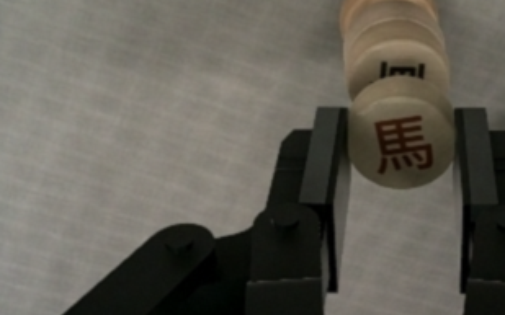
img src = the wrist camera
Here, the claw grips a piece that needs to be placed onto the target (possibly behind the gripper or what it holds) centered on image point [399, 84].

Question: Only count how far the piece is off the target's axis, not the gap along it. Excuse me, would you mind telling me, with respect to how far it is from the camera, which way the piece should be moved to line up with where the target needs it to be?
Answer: Nearer the camera
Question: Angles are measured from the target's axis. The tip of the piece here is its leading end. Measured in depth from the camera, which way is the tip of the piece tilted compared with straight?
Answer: Away from the camera
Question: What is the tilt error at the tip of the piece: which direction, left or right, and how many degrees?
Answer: Right, 5°
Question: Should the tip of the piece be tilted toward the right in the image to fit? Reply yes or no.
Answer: no
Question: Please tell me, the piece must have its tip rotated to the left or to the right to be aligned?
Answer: To the left.
